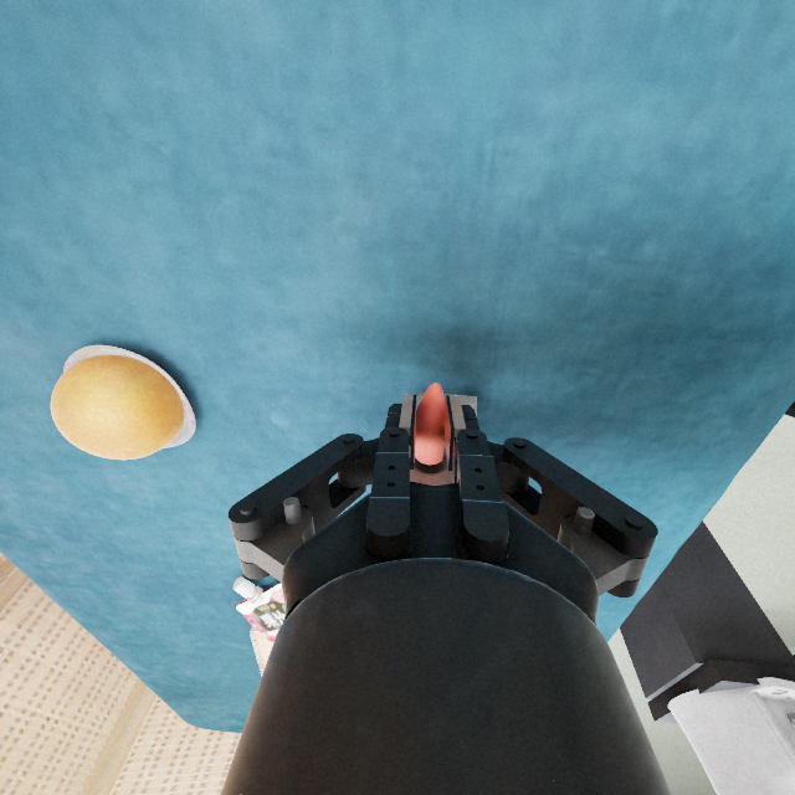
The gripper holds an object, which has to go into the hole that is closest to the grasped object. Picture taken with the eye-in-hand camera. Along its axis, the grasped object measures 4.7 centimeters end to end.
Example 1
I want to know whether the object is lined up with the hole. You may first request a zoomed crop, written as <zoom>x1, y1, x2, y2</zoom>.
<zoom>350, 360, 500, 510</zoom>
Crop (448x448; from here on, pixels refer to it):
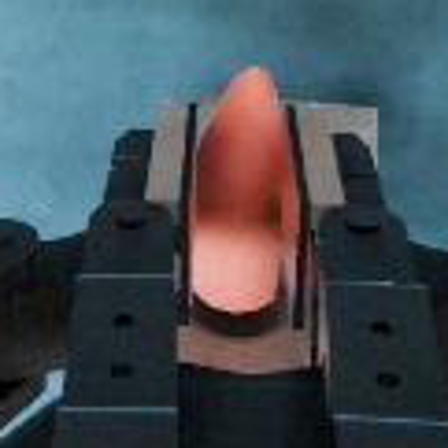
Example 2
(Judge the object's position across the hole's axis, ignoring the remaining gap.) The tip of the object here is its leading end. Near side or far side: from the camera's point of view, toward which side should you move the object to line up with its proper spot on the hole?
Near side
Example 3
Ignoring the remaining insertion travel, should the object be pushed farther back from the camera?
No.
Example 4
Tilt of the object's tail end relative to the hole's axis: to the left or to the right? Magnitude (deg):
Right, 1°
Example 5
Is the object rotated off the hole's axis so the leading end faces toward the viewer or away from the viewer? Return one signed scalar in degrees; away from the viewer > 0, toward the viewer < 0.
-3
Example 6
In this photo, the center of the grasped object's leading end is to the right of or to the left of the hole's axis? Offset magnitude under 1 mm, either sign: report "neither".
neither
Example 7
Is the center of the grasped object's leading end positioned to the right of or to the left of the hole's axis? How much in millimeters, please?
0.0 mm
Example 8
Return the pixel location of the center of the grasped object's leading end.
[235, 282]
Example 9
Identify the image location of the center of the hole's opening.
[235, 300]
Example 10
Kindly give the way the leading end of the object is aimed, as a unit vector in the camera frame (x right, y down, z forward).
[0.00, 0.83, 0.55]
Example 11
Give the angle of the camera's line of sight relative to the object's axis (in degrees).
48°
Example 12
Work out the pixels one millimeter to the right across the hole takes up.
5.5
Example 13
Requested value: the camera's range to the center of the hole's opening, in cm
21.5 cm
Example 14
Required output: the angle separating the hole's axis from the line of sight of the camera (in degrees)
44°
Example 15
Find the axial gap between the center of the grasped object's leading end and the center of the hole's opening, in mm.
2.6 mm
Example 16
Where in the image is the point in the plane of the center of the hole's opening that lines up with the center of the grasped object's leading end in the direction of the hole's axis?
[235, 292]
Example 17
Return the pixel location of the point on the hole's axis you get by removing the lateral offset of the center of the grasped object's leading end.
[235, 290]
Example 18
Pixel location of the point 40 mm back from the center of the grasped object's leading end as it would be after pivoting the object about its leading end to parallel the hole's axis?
[241, 107]
